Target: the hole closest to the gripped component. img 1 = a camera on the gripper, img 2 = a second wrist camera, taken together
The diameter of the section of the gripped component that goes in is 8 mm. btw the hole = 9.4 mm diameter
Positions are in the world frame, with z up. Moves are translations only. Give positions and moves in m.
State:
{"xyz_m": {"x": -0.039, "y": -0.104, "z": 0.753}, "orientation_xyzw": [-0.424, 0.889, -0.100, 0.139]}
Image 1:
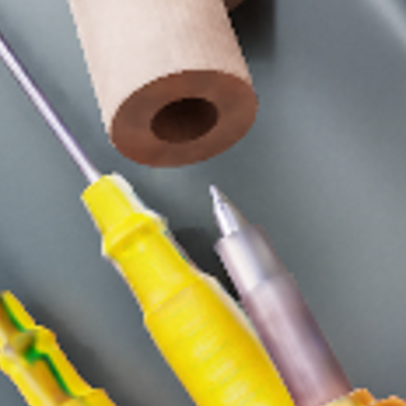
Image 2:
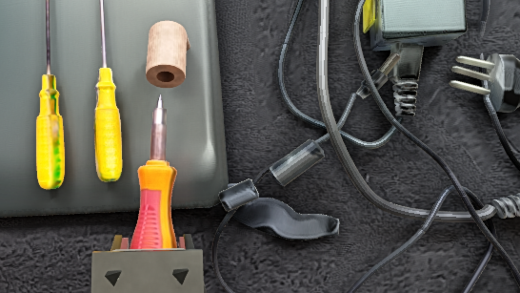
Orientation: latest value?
[-0.424, 0.889, -0.100, 0.139]
